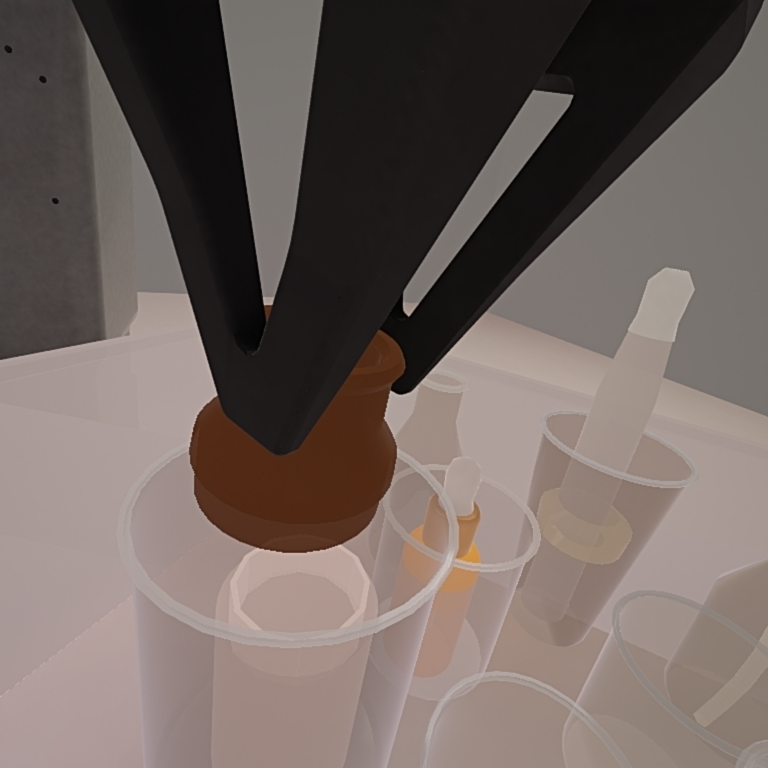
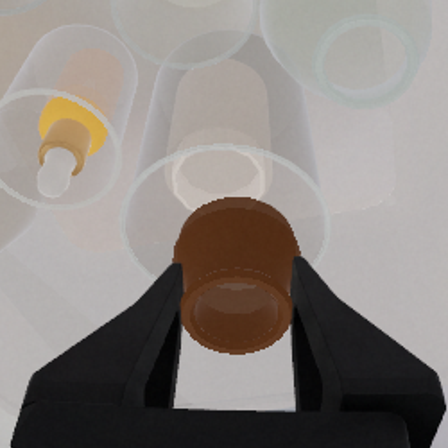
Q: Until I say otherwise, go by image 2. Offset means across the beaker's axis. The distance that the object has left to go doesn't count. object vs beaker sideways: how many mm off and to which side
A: 4.1 mm, right
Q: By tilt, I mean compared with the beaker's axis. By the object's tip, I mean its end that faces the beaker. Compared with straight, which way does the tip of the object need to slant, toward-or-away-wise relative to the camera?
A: Toward the camera
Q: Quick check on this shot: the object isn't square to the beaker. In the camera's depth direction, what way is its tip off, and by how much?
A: Away from the camera, 6°
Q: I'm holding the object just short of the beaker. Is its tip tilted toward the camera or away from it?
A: Away from the camera.
